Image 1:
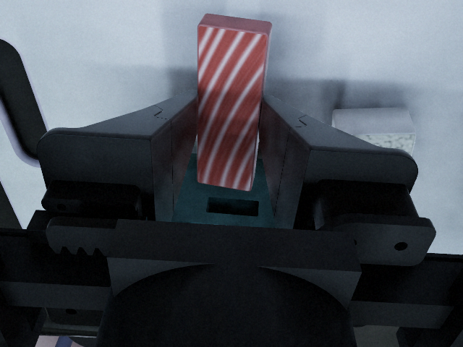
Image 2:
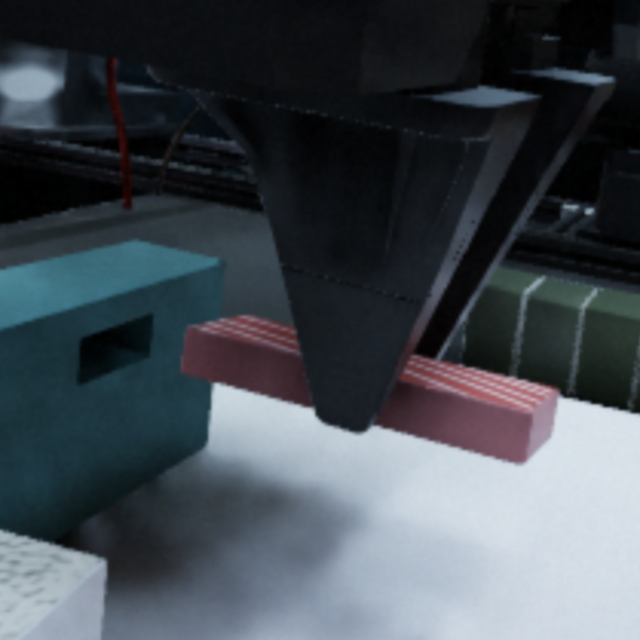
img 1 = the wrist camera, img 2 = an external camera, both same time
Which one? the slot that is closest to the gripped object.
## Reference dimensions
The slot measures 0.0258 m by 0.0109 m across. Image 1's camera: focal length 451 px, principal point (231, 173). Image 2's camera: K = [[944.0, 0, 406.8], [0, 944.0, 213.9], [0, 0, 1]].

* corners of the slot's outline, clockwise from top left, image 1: (208, 196), (258, 201), (258, 216), (205, 212)
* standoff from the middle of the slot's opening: 22.5 mm
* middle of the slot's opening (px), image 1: (232, 206)
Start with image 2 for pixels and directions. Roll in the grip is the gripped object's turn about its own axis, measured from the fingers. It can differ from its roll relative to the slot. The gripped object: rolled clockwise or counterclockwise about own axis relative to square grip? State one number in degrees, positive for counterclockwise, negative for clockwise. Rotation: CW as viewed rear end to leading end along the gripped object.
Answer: -9.9
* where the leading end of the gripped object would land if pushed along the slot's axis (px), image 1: (224, 214)
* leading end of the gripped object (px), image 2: (213, 342)
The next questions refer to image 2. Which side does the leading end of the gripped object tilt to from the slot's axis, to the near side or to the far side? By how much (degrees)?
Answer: 1.4° to the far side
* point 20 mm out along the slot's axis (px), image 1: (234, 176)
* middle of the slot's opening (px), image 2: (117, 347)
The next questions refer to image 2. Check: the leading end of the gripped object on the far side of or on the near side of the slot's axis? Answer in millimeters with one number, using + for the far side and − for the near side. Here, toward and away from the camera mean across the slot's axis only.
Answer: +1.1
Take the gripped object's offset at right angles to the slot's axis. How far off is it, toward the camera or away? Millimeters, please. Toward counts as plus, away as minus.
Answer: -1.1 mm
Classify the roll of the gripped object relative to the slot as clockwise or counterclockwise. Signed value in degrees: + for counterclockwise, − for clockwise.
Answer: -6.3
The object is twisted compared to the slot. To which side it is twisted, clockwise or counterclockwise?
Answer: Clockwise
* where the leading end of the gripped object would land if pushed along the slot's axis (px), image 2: (129, 320)
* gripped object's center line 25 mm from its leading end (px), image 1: (228, 137)
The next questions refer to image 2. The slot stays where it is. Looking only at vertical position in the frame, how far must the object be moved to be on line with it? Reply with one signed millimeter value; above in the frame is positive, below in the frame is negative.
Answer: -6.6 mm
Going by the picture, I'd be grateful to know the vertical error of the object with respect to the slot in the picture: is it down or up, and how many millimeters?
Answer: Up, 6.6 mm
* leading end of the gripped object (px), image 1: (225, 180)
